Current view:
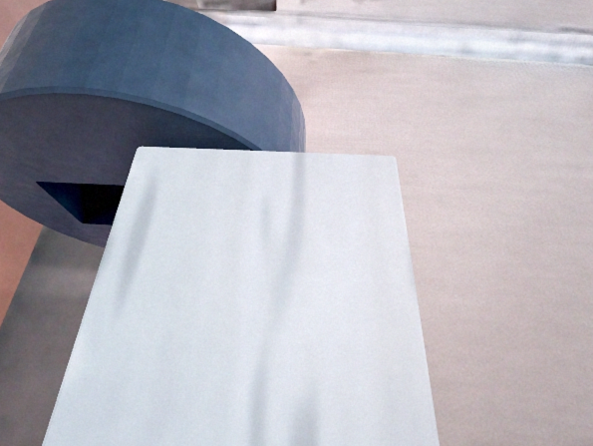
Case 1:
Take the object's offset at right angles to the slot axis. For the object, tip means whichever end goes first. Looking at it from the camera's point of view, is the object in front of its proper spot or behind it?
front

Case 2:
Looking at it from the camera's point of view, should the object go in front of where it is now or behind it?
behind

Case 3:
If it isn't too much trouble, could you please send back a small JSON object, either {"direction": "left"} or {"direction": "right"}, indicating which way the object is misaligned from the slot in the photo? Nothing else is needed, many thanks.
{"direction": "right"}

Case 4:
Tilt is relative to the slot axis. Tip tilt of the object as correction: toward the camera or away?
As correction, the tip should be tilted 5° toward the camera.
